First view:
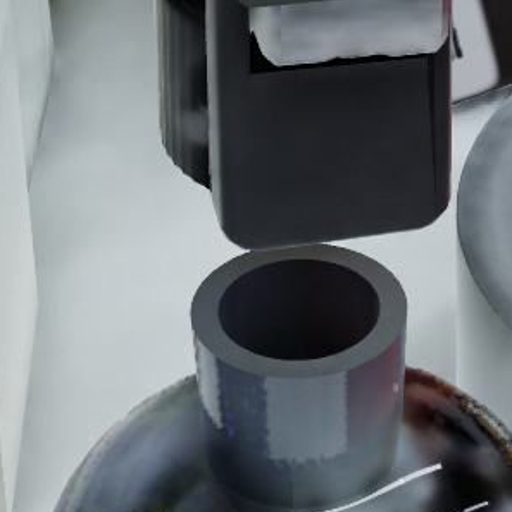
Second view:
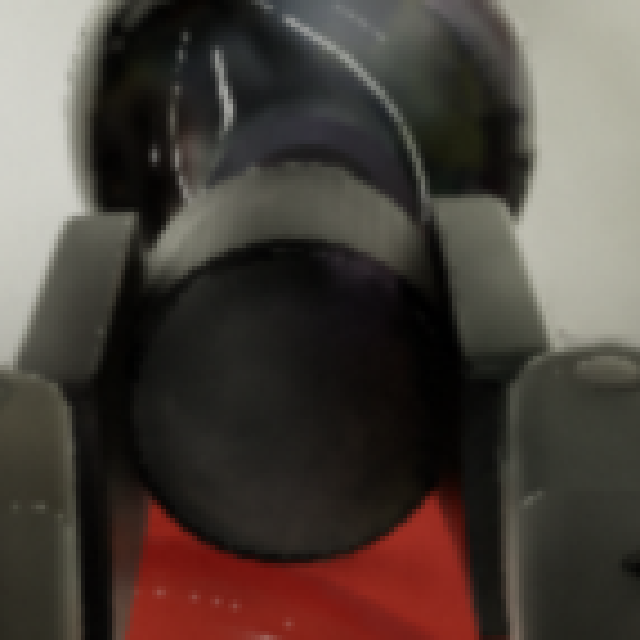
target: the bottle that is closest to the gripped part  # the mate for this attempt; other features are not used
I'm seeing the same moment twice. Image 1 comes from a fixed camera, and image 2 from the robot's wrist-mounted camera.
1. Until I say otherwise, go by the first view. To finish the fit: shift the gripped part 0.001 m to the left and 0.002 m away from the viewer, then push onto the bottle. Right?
Yes. It's already straight, so go ahead.
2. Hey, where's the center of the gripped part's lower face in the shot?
(297,126)
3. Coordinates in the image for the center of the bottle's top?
(298,308)
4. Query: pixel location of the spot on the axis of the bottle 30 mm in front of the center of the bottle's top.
(289,69)
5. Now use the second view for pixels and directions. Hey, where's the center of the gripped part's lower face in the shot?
(290,312)
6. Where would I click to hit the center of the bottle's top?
(308,223)
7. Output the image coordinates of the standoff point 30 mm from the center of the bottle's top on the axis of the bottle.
(314,332)
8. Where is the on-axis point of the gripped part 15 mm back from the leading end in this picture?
(293,378)
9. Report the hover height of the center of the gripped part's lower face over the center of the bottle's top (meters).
0.024
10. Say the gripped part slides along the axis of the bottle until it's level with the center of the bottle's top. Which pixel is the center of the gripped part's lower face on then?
(288,226)
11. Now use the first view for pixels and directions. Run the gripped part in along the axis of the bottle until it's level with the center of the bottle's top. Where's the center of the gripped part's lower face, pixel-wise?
(304,320)
